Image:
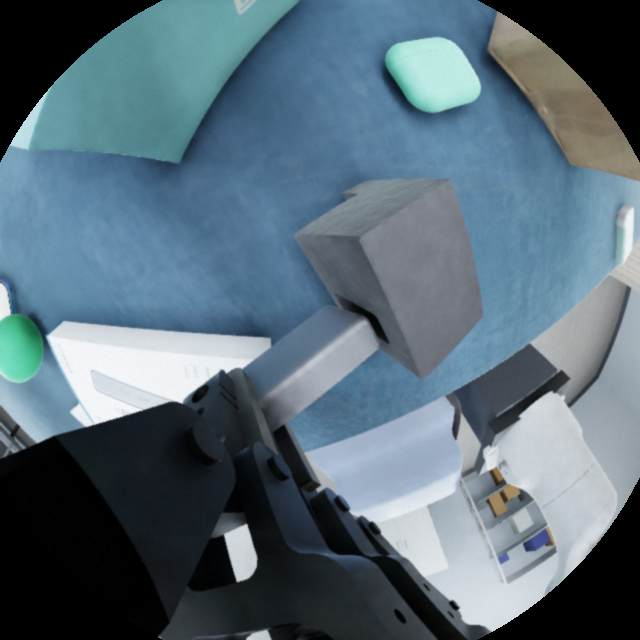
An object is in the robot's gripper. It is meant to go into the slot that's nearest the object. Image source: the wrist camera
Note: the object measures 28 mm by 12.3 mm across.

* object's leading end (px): (353, 321)
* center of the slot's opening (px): (359, 316)
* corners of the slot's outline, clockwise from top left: (333, 292), (376, 315), (391, 345), (348, 316)
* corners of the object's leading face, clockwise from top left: (328, 302), (368, 314), (384, 345), (343, 326)
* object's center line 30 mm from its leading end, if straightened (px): (283, 376)
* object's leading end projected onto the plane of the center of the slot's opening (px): (360, 316)
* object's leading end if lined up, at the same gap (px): (353, 321)
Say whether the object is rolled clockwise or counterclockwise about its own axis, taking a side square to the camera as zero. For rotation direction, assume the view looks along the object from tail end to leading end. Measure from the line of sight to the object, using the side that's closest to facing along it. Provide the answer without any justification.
clockwise
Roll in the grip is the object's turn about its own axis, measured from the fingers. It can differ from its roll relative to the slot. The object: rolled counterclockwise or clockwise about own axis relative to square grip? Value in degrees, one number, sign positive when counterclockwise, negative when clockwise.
7
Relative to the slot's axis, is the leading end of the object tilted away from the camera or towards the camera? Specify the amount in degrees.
away, 5 deg
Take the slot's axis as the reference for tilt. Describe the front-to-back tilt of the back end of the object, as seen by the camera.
Leaning toward the camera
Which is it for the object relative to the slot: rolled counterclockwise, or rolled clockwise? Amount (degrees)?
counterclockwise, 7 deg
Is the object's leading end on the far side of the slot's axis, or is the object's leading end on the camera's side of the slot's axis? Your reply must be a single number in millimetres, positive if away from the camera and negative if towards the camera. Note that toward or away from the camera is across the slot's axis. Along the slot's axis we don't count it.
0
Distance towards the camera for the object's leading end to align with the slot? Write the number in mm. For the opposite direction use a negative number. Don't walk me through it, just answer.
0
